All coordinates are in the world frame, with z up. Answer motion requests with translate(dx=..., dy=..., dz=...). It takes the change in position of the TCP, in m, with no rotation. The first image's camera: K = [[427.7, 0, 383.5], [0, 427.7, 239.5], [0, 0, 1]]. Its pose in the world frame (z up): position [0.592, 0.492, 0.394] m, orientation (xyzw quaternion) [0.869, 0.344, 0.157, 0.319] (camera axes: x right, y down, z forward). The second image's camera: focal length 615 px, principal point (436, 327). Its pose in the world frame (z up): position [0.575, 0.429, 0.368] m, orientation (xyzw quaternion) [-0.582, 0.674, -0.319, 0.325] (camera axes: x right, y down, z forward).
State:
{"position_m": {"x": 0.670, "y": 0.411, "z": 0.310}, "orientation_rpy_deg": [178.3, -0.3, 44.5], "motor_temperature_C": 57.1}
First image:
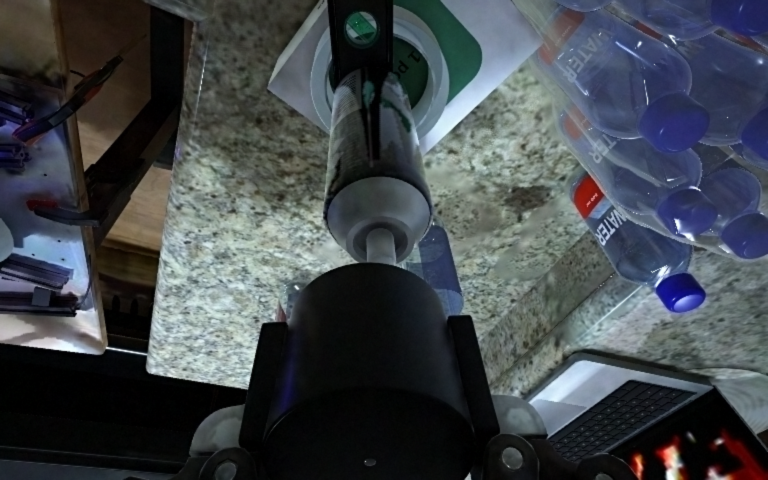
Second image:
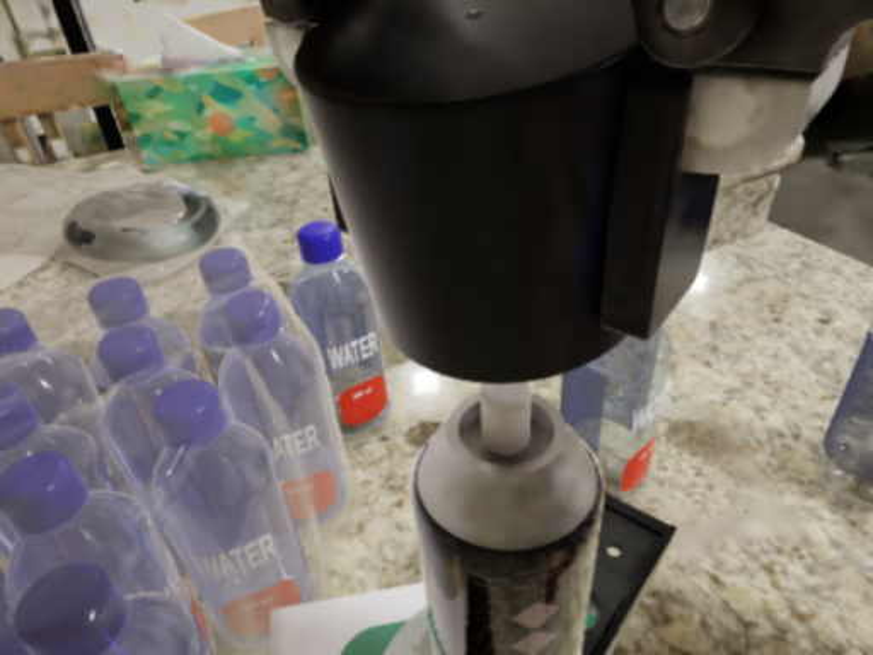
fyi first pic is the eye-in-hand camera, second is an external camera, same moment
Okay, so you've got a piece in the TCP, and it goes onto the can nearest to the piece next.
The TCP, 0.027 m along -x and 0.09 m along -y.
translate(dx=-0.027, dy=-0.090, dz=0.000)

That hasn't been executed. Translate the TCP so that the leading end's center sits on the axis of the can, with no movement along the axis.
translate(dx=0.010, dy=-0.001, dz=0.000)

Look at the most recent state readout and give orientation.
[178.3, -0.3, 44.5]
